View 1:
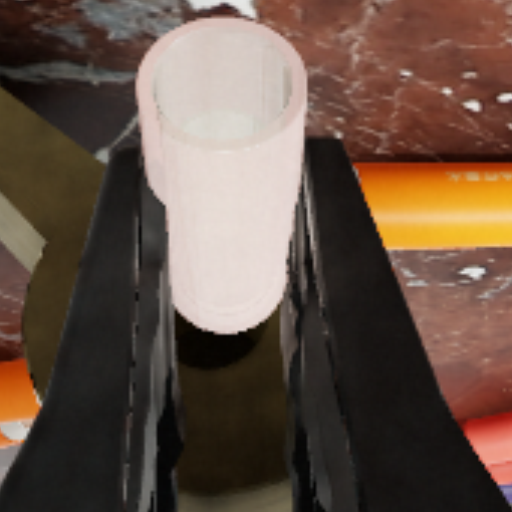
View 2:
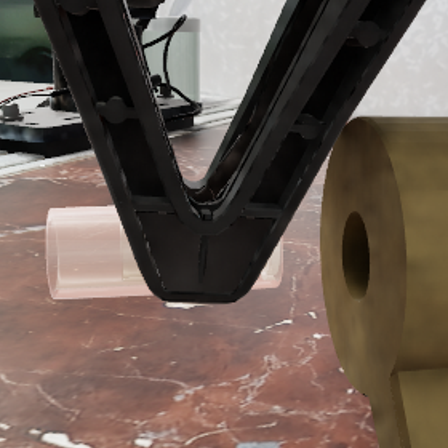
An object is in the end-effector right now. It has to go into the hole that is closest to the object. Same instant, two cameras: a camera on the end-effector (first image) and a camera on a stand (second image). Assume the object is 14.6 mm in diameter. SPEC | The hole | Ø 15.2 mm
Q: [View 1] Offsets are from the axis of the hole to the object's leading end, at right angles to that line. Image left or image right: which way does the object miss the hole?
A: Image right
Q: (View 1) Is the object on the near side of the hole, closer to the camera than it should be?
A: Yes
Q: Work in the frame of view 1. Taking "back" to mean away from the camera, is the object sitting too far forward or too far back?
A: too far forward
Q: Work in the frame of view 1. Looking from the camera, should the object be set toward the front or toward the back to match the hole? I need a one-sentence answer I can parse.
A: It should be set toward the back.
